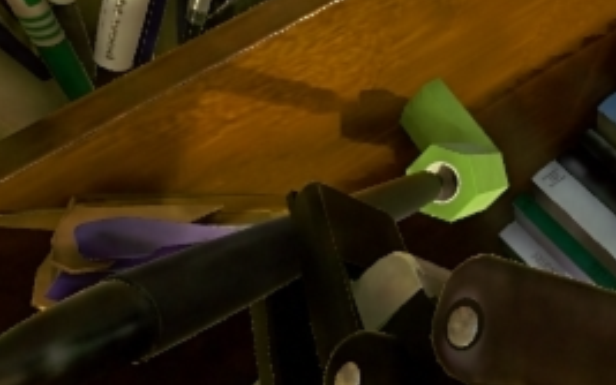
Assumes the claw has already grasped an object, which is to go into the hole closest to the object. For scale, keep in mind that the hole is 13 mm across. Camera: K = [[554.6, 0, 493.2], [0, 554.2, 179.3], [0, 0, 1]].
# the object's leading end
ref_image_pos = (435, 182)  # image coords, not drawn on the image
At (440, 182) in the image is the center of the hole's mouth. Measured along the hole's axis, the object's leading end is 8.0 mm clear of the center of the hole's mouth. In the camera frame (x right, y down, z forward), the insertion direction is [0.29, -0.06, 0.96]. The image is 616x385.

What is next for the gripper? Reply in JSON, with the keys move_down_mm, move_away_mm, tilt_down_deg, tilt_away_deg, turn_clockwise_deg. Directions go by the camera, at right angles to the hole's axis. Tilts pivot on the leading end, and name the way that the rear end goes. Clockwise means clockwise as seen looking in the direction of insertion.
{"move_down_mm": 0.5, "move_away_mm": 1.6, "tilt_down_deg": -5, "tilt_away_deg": 3, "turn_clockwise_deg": 0}
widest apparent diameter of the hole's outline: 38 px
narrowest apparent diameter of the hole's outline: 35 px
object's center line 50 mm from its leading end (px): (370, 210)
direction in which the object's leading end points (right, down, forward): [0.21, -0.13, 0.97]
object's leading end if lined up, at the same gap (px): (431, 184)
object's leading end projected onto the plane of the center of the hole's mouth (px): (444, 180)
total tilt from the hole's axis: 6 degrees
